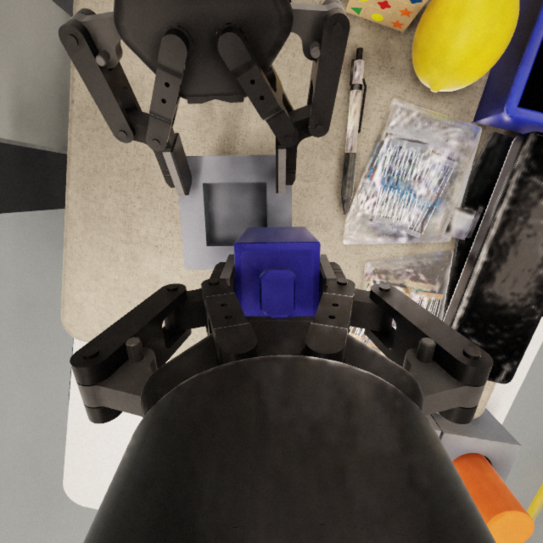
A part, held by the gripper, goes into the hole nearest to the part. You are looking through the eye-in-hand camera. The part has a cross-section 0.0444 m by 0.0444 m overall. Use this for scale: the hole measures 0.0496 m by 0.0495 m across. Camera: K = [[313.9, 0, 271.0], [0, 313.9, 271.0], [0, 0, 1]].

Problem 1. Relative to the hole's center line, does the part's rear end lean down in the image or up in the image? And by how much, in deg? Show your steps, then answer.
Leading end at (277, 256)
50 mm back along its center line: (277, 271)
If it were straight, that would be at (275, 272)
The difference has a component of 0.6 px up in the image
At about 1.59 px/mm, that's 0.6 / 1.59 = 0.4 mm
Its rear end leans asin(0.4 / 50) = 0° that way
Final answer: 0°
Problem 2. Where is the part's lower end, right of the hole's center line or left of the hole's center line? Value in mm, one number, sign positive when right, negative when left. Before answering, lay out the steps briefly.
Leading end at (277, 256), hole at (235, 214)
Gap along the axis ≈ 13.1 mm
Pushed straight in, it lands at (277, 252)
Its miss has a component of 41.0 px right
Scale that way ≈ 1.26 px/mm
Offset = 41.0 / 1.26 = 32.5 mm
Final answer: 32.5
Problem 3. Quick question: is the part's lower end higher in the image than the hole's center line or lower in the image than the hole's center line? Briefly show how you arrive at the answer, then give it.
Leading end at (277, 256), hole at (235, 214)
Gap along the axis ≈ 13.1 mm
Pushed straight in, it lands at (277, 252)
Its miss has a component of 37.7 px down in the image
Scale that way ≈ 1.26 px/mm
Offset = 37.7 / 1.26 = 29.9 mm
Final answer: lower
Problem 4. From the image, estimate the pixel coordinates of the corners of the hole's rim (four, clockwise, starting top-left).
(202, 182), (266, 181), (267, 245), (206, 246)
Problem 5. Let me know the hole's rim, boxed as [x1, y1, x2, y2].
[202, 181, 267, 246]
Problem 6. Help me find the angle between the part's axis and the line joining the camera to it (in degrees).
11°
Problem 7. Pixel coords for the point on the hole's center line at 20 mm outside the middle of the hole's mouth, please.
(231, 216)
